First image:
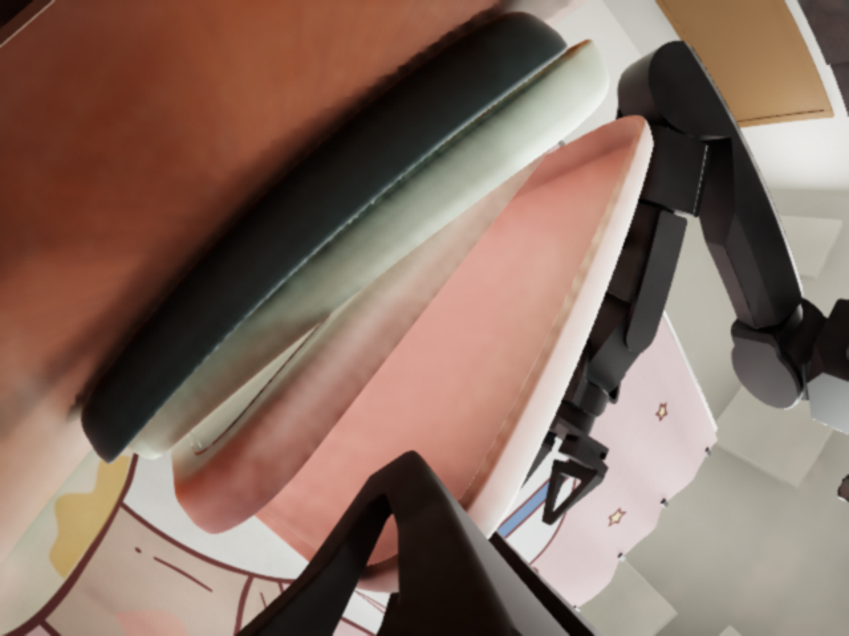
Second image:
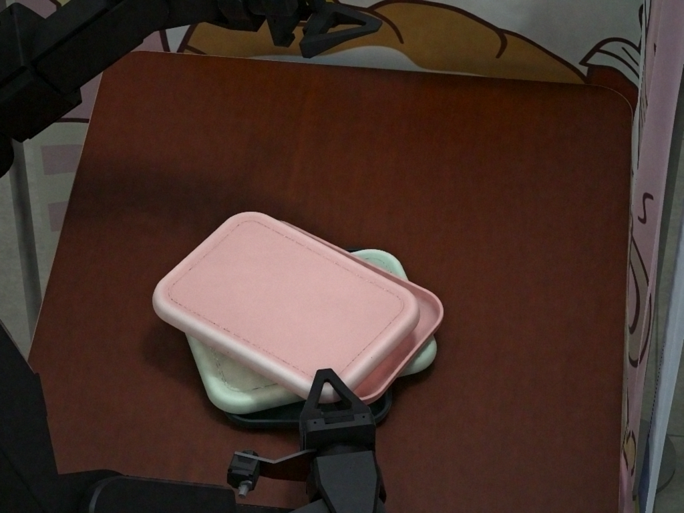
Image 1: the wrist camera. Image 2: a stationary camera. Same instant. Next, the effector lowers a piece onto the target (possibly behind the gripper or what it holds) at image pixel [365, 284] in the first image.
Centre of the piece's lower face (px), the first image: (438, 286)
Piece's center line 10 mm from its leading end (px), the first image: (452, 302)
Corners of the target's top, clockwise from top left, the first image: (409, 205), (591, 99), (218, 574), (180, 454)
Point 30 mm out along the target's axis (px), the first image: (406, 329)
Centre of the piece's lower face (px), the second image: (286, 308)
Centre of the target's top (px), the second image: (311, 306)
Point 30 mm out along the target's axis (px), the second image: (311, 286)
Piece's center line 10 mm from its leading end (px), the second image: (285, 301)
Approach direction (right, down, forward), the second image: [-0.01, 0.69, 0.72]
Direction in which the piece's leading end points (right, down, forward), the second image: [0.00, 0.69, 0.72]
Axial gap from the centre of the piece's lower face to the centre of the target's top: 18 mm
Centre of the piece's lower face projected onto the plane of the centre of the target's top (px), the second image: (286, 320)
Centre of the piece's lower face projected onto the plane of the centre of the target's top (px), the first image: (410, 254)

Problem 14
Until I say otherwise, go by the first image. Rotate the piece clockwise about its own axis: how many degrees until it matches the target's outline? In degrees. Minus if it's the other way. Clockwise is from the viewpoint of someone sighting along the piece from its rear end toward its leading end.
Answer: -2.9

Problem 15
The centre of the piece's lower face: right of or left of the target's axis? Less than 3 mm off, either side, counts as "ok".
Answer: Right

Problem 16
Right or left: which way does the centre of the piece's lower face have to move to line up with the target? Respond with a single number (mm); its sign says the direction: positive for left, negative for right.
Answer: +24

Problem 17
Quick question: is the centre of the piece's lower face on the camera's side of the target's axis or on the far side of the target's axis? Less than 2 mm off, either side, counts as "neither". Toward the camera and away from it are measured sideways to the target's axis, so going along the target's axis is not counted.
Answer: Camera's side

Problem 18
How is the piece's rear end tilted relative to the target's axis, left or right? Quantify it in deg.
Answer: 0.5° right

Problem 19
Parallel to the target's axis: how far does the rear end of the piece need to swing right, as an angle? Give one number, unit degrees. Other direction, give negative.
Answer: -0.5
